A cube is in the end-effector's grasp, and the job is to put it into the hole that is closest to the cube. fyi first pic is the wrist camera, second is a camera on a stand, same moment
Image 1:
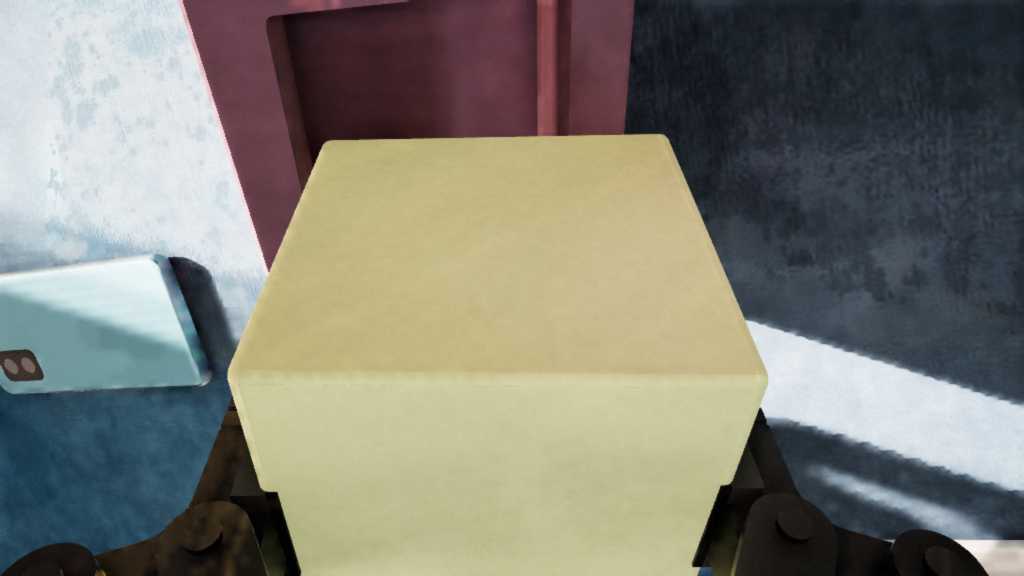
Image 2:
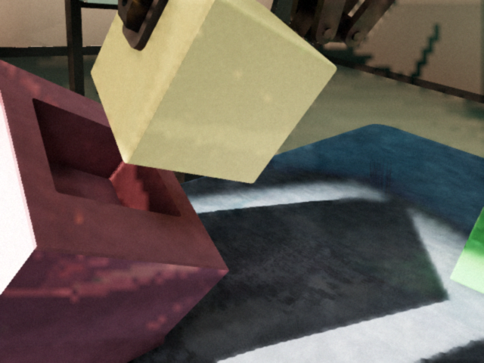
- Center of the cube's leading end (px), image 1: (492, 273)
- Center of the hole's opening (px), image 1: (434, 147)
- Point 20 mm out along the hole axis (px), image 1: (443, 182)
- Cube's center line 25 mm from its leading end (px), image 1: (494, 344)
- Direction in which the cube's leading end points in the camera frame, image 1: [-0.04, -0.62, 0.79]
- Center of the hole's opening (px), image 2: (108, 159)
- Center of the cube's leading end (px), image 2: (171, 130)
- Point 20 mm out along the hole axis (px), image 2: (128, 132)
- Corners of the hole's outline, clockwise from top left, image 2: (27, 94), (140, 139), (184, 220), (56, 191)
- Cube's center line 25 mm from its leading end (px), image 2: (195, 89)
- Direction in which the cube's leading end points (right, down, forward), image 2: [-0.53, 0.74, 0.41]
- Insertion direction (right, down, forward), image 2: [-0.64, 0.71, 0.29]
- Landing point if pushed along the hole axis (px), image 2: (129, 183)
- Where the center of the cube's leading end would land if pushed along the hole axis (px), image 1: (467, 196)
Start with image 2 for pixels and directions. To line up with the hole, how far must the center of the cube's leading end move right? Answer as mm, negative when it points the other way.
-16.3
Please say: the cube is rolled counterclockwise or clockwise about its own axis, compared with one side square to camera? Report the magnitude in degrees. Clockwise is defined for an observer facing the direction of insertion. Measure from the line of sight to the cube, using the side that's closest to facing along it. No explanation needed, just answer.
Counterclockwise, 35°
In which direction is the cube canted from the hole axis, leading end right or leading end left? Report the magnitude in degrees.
Right, 7°
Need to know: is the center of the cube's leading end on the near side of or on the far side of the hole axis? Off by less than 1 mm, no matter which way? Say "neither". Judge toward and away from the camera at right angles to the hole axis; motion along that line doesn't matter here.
Near side
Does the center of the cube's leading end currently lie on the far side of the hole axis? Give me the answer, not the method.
No
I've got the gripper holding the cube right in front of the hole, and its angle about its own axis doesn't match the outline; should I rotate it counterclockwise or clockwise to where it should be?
Rotate it 3° counterclockwise.
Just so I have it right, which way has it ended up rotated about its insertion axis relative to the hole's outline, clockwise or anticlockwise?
Clockwise
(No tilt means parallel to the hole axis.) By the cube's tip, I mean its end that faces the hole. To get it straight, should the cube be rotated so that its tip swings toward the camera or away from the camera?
Toward the camera
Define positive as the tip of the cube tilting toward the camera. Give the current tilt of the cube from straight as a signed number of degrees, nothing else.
-6
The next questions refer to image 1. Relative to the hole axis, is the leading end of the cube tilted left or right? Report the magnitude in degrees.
Right, 9°
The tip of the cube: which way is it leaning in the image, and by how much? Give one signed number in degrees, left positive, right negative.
-9°
